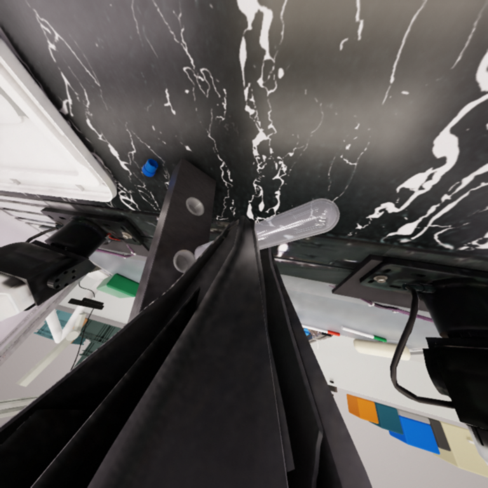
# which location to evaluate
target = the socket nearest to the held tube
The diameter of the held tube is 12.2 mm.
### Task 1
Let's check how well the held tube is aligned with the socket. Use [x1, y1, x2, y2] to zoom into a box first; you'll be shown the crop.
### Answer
[140, 220, 240, 320]
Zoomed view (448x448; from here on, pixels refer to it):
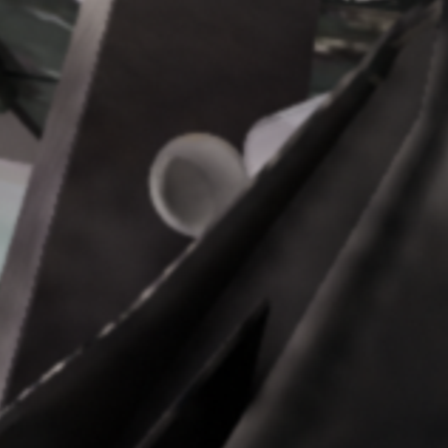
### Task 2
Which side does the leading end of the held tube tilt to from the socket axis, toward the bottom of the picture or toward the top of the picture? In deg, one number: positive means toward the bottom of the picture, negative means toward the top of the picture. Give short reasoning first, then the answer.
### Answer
Leading end at [282, 156]
10 mm back along its center line: [323, 142]
If it were straight, that would be at [322, 138]
The difference has a component of 4.5 px toward the bottom of the picture
At about 7.4 px/mm, that's 4.5 / 7.4 = 0.6 mm
Its rear end leans asin(0.6 / 10) = 3° that way, so its leading end points toward the top of the picture
=> -3
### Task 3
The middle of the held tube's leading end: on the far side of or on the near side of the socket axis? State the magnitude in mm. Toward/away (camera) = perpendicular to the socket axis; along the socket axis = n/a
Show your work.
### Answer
Leading end at [282, 156], socket at [203, 184]
Gap along the axis ≈ 30.7 mm
Pushed straight in, it lands at [186, 199]
Its miss has a component of 22.1 px to the near side
Scale that way ≈ 5.45 px/mm
Offset = 22.1 / 5.45 = 4.1 mm
=> near side, 4.1 mm
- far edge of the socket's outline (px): [241, 167]
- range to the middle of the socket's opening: 13.0 cm
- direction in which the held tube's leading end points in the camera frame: [-0.74, 0.23, 0.63]
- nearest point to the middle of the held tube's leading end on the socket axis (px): [299, 139]
